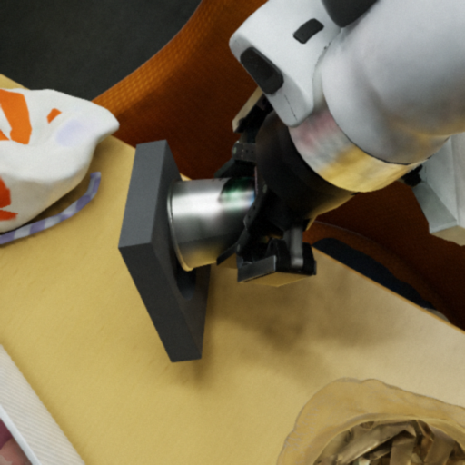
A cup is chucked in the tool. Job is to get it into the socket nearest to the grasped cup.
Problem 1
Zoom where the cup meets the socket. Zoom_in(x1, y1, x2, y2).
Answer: zoom_in(90, 100, 330, 340)
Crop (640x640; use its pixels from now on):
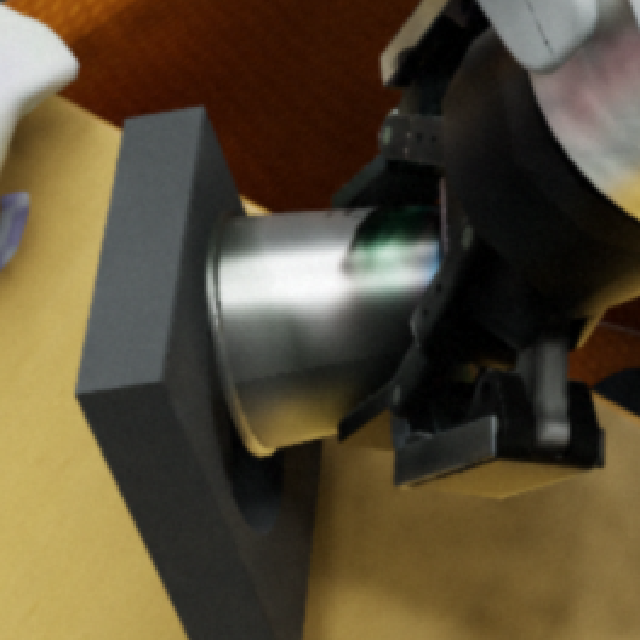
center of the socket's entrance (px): (246, 410)
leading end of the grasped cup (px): (243, 334)
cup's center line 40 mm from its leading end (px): (384, 312)
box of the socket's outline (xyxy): [208, 287, 283, 534]
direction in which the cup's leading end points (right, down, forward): [-0.97, 0.15, 0.21]
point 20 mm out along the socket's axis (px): (316, 400)
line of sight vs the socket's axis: 75 deg
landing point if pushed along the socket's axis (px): (233, 336)
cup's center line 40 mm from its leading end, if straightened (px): (383, 312)
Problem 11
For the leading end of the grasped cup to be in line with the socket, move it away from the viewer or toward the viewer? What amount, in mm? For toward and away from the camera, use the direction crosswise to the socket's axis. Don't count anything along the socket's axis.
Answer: Can't tell exactly from this view: probably between 0.0 mm and 11.0 mm away. A closer look or another angle would help.
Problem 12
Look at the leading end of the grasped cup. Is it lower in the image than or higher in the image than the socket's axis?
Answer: higher
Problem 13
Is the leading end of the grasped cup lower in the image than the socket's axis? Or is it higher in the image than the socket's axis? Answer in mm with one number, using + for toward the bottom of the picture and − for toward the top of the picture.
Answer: -20.9
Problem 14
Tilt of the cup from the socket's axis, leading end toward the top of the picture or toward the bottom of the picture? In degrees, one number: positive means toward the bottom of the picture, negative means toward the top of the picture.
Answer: 0
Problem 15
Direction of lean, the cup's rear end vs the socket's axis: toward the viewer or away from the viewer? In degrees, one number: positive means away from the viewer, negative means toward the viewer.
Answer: 1
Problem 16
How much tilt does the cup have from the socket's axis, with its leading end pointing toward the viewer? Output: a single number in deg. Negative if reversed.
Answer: 1
